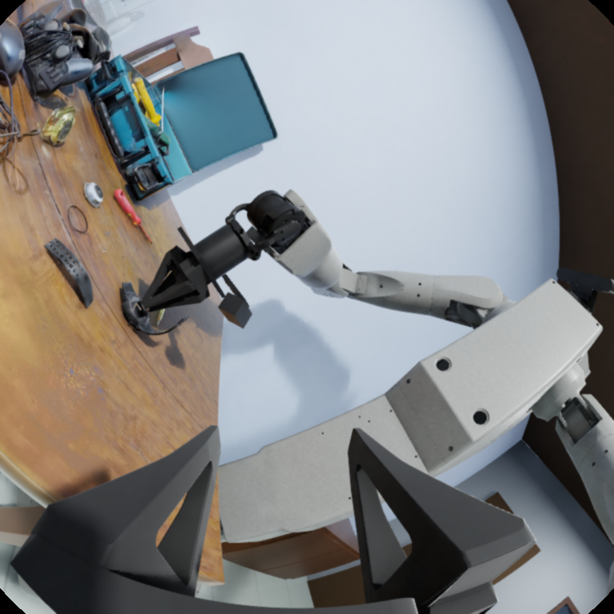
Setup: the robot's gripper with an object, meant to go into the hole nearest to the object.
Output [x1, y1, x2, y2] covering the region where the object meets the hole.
[100, 280, 200, 380]
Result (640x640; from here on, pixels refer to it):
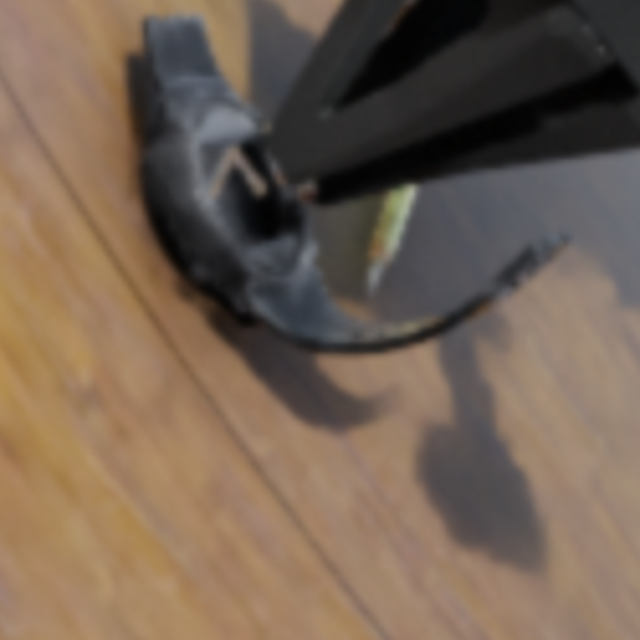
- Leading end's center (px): (283, 166)
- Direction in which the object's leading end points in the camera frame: [-0.88, 0.44, -0.17]
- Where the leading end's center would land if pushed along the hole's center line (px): (257, 180)
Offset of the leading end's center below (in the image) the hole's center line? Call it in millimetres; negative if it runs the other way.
-1
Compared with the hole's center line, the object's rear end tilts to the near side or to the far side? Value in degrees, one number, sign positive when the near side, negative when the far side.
-8
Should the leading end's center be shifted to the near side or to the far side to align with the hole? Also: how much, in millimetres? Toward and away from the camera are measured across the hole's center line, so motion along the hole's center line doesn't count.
Hard to tell from this view: probably between 11 mm to the near side and 0 mm. A closer look or another angle would help.
